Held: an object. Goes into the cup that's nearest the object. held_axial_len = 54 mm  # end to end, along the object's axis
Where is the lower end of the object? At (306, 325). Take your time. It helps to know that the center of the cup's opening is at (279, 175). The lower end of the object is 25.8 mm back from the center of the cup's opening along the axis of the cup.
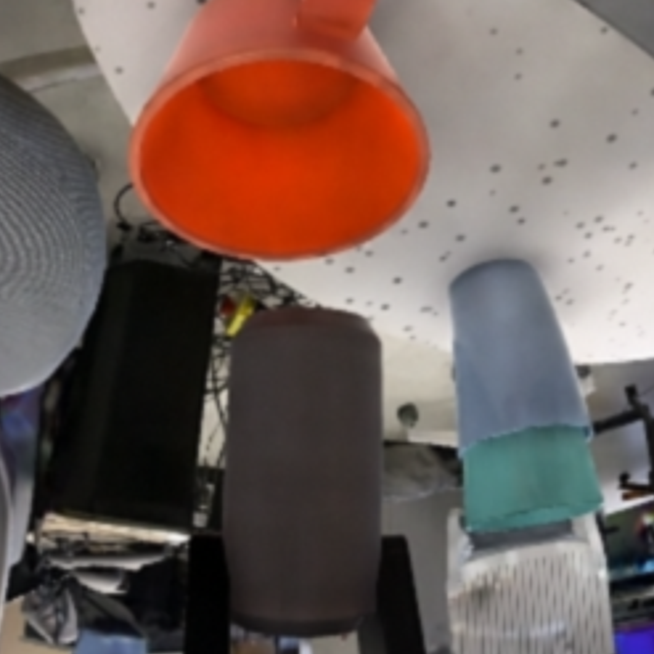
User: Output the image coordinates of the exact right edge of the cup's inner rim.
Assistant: (418, 173)

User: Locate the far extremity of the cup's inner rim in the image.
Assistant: (284, 257)

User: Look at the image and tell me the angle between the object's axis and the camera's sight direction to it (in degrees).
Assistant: 75°

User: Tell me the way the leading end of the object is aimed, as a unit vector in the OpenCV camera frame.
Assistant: [0.03, -0.96, 0.27]

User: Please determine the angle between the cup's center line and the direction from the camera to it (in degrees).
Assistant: 46°

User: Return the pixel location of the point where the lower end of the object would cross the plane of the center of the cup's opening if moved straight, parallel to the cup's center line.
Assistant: (301, 217)

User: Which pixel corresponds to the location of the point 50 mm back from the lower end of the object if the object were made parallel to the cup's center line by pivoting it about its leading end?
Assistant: (313, 607)

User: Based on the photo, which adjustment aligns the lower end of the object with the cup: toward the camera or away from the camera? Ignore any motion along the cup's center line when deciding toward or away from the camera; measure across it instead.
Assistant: Toward

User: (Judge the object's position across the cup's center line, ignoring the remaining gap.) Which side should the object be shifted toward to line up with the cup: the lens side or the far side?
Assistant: the lens side

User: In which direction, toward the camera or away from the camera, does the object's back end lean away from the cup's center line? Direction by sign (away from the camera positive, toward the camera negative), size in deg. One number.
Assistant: +14

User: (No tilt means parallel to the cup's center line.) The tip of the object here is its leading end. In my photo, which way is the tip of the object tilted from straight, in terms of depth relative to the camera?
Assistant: Toward the camera

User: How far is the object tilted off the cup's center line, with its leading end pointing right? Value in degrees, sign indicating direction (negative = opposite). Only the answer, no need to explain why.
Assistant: +3

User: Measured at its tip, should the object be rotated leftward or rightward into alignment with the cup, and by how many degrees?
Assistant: Leftward, 3°
